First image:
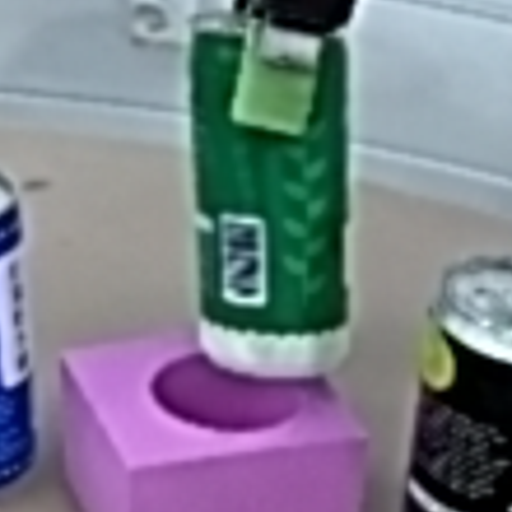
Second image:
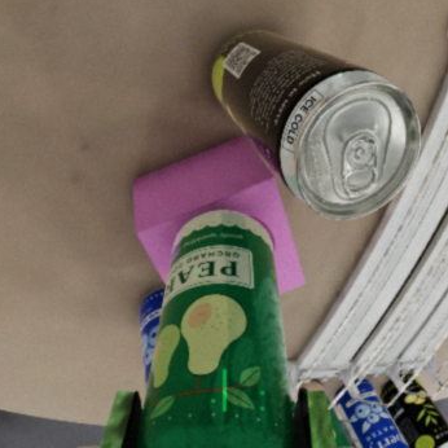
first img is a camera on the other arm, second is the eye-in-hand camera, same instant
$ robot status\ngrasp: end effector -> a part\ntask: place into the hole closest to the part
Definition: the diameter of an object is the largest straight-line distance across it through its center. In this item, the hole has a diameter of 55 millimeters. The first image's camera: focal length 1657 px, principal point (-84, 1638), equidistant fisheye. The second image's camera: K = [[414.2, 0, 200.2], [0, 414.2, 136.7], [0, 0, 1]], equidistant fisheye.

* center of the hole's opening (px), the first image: (227, 390)
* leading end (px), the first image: (274, 357)
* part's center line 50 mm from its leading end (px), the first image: (273, 233)
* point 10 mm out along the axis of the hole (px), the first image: (228, 369)
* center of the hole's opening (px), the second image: (230, 254)
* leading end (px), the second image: (223, 245)
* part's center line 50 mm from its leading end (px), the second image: (221, 314)
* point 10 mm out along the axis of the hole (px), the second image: (234, 265)
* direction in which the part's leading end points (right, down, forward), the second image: [0.06, -0.40, 0.92]
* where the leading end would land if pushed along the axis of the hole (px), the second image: (218, 233)
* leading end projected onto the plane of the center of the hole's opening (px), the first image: (273, 382)
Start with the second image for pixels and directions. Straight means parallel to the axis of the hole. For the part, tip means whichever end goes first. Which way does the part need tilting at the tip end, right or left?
Left
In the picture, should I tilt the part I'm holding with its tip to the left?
Yes
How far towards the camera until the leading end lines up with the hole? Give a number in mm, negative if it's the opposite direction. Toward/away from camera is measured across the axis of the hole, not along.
-17.9
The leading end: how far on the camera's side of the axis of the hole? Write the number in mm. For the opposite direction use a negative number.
17.9
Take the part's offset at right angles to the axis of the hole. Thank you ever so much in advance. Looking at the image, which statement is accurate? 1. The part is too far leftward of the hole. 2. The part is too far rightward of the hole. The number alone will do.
1
